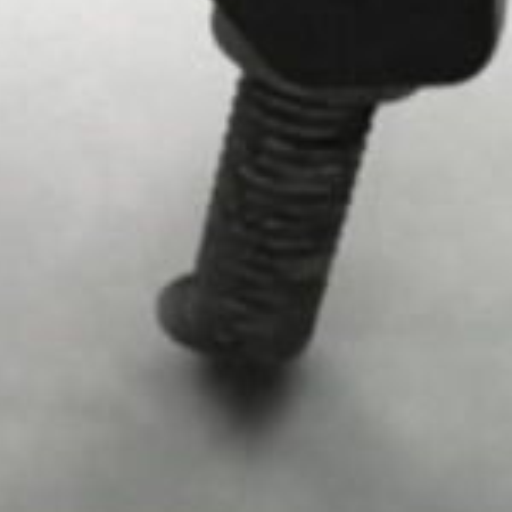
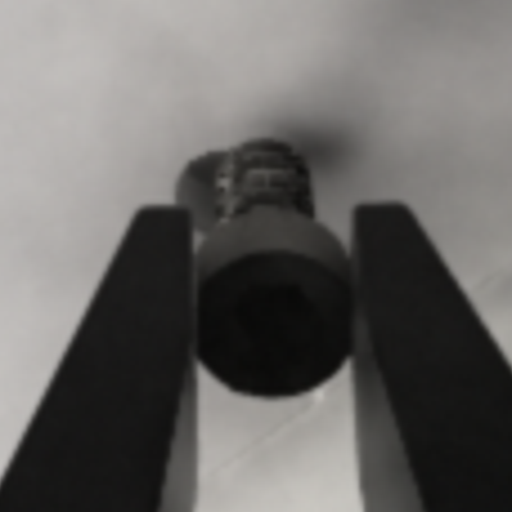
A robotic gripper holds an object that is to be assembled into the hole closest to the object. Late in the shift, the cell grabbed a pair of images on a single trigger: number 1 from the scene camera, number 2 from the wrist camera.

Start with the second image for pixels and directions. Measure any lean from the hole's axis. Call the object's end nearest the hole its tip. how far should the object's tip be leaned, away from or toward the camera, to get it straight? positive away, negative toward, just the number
-7°

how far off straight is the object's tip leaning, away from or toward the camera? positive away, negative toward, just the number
+7°

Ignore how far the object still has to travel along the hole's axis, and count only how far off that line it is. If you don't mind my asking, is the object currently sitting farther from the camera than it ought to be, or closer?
closer

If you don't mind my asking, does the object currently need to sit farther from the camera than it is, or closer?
farther

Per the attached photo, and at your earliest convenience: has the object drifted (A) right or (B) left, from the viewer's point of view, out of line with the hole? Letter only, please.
A
